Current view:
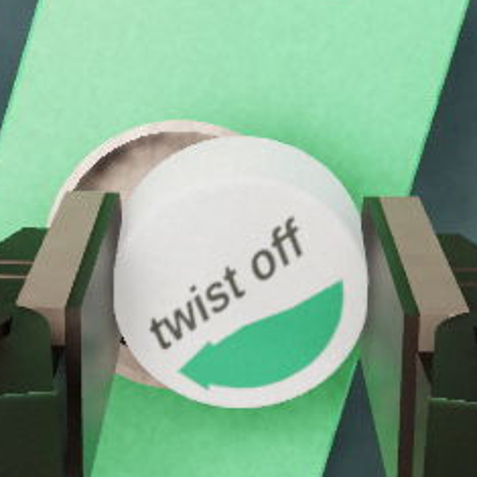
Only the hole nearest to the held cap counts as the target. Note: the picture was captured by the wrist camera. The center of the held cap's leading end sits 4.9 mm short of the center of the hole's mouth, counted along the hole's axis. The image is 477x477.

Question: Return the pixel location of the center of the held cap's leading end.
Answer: (240, 251)

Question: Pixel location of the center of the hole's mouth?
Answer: (179, 255)

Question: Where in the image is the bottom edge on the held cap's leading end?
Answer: (240, 361)

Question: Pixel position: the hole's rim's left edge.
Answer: (54, 255)

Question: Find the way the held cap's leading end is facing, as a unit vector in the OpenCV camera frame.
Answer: [0.01, -0.26, 0.97]

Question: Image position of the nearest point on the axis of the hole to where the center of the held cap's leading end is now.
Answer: (178, 265)

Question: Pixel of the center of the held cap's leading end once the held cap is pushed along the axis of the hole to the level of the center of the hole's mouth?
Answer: (240, 242)

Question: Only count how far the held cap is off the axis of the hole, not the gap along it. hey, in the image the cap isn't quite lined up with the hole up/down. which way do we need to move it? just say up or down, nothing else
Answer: down

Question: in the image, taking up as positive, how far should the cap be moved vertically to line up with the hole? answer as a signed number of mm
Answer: -1.8 mm

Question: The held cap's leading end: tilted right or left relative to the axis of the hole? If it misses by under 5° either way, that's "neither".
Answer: neither

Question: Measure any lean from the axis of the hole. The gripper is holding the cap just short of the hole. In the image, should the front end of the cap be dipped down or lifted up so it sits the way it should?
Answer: down
